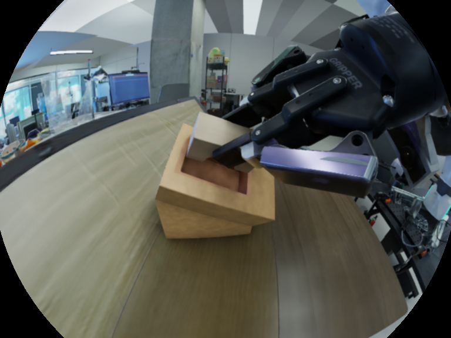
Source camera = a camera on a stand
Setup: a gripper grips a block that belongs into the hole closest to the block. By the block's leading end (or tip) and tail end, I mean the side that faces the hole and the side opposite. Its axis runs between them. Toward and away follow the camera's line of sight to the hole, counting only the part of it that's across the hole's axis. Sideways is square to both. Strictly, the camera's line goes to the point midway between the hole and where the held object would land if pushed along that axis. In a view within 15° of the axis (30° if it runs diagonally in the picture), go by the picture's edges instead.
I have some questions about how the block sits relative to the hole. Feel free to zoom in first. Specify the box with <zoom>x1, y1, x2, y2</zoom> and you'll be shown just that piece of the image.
<zoom>150, 80, 290, 220</zoom>
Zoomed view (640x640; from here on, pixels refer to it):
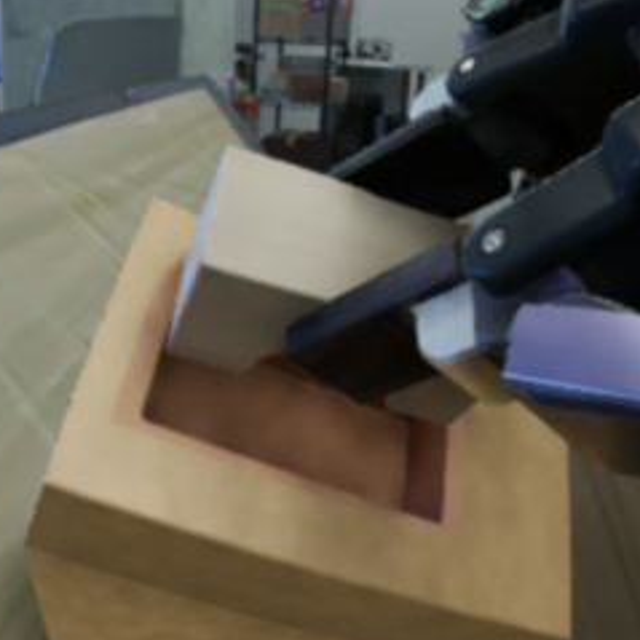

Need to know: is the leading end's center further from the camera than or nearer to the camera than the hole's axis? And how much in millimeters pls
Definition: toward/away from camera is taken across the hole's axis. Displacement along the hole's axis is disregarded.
further, 10.4 mm

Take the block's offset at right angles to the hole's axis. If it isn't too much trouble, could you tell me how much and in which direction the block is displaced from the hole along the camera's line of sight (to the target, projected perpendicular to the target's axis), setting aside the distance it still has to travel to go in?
10.4 mm away from the camera

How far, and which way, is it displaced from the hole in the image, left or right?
8.9 mm left

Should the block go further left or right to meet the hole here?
right

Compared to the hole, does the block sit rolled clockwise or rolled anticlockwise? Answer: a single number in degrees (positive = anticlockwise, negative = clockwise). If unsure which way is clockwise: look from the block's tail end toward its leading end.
5

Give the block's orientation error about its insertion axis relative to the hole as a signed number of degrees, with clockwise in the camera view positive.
-5°

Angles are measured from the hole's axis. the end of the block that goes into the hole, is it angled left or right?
right

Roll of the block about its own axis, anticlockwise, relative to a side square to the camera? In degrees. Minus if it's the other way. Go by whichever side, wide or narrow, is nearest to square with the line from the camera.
24

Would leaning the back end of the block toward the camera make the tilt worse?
Yes
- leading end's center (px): [320, 332]
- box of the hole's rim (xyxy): [139, 278, 449, 525]
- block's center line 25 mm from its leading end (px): [370, 261]
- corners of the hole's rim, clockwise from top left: [184, 278], [449, 391], [442, 525], [139, 418]
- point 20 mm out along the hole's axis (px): [362, 355]
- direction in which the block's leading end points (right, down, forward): [-0.39, 0.44, 0.81]
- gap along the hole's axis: 5.3 mm
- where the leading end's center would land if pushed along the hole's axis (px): [309, 345]
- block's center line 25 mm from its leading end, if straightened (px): [382, 264]
